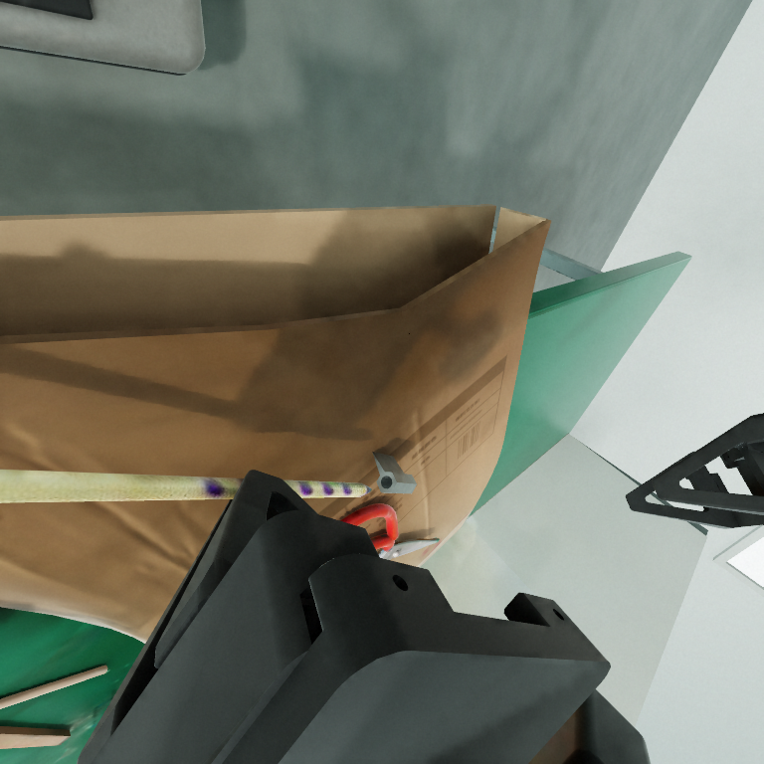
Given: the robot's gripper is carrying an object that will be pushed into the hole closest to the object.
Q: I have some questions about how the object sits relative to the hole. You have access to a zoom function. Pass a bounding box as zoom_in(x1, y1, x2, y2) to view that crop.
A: zoom_in(320, 440, 420, 540)
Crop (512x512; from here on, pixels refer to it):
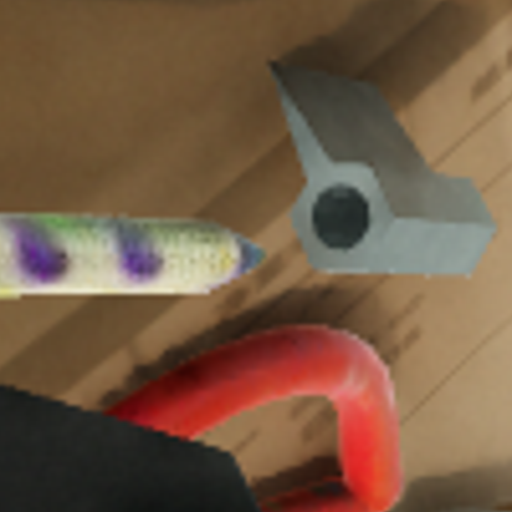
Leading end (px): [259, 256]
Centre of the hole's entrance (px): [340, 217]
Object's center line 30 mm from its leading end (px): [92, 254]
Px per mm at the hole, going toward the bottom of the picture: 8.4
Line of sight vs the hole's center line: 26.6°
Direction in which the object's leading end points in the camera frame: [0.51, 0.24, 0.83]
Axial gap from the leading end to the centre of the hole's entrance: 28.3 mm
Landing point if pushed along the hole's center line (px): [373, 261]
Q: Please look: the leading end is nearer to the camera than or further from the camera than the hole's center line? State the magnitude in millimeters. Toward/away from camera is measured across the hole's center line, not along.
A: Nearer, 4.7 mm
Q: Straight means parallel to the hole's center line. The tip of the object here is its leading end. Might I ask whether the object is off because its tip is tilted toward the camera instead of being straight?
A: Yes
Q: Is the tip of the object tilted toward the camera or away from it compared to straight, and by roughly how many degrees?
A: Toward the camera, 3.3°
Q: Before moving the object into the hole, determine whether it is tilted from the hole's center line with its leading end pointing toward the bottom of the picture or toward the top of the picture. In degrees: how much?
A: Up, 1.1°
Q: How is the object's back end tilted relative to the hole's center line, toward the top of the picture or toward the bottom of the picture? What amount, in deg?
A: Down, 1.1°
